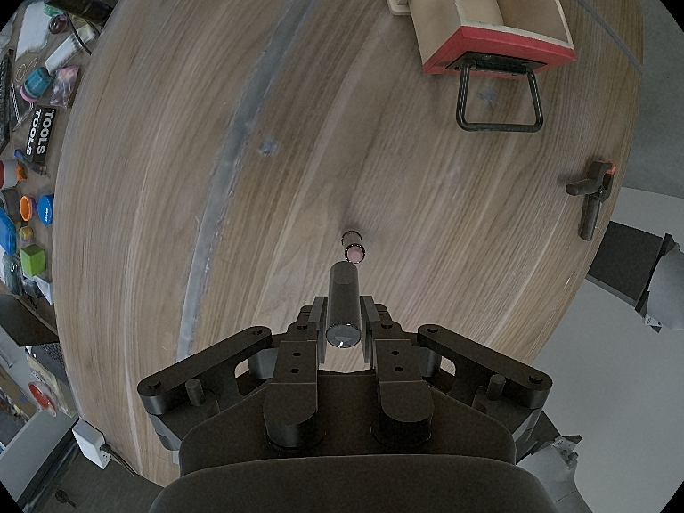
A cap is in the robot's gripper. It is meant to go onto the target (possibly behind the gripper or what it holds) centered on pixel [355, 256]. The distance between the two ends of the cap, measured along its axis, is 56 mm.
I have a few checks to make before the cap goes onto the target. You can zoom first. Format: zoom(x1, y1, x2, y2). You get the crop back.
zoom(300, 230, 400, 330)
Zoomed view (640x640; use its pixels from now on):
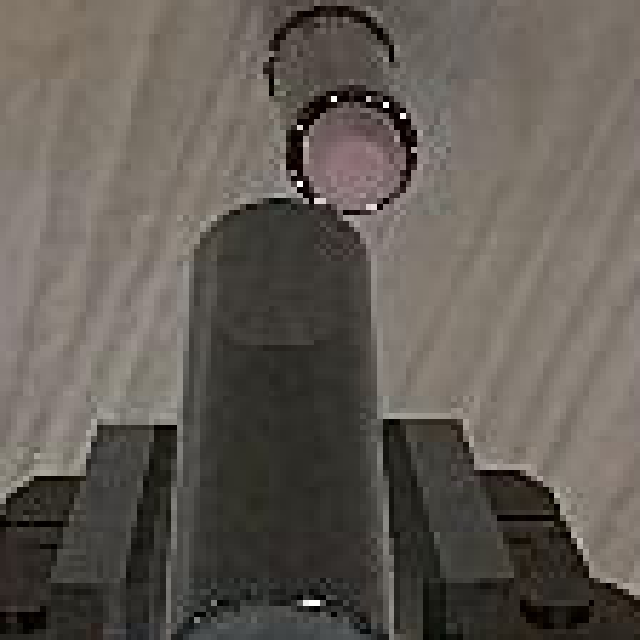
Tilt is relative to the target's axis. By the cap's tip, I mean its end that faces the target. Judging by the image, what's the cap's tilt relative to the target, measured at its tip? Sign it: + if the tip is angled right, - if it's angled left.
4°
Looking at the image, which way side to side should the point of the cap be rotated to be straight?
Left
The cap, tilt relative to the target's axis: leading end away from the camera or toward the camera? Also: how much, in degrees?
13° toward
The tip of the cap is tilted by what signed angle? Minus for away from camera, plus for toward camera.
+13°
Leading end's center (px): (280, 275)
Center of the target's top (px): (356, 169)
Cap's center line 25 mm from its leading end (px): (280, 428)
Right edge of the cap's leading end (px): (371, 263)
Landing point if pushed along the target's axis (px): (273, 199)
